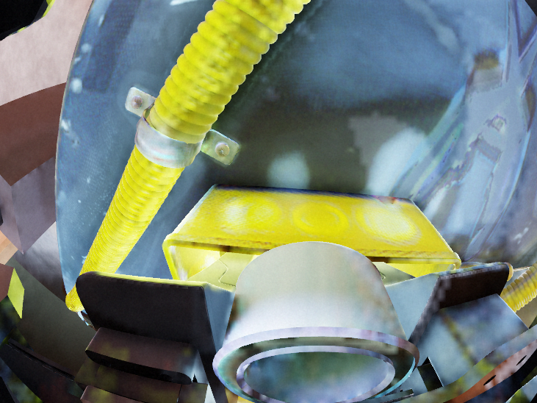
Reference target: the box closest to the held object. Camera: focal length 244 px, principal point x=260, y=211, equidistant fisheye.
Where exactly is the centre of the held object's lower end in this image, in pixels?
x=308, y=303
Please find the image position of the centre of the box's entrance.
x=309, y=312
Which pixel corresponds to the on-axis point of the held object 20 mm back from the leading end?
x=307, y=374
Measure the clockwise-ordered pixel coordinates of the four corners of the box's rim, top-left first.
x=166, y=244, x=457, y=264, x=395, y=343, x=198, y=330
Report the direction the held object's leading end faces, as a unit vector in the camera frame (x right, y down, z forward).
[0.14, -0.47, 0.87]
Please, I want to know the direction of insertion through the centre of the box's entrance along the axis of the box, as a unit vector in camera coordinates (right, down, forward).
[0.13, -0.57, 0.81]
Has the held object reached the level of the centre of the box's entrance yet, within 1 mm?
No
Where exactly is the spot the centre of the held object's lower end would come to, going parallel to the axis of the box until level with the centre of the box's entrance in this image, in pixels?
x=308, y=254
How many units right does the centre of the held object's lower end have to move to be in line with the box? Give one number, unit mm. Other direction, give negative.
+0.4
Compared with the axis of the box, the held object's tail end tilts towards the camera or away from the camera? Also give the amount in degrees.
Towards, 6°
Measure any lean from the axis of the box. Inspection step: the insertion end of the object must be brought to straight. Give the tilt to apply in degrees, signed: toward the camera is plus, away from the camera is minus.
6°
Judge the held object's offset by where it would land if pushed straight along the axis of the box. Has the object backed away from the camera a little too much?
No
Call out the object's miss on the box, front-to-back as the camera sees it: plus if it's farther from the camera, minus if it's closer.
-33.8 mm
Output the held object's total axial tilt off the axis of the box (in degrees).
6°
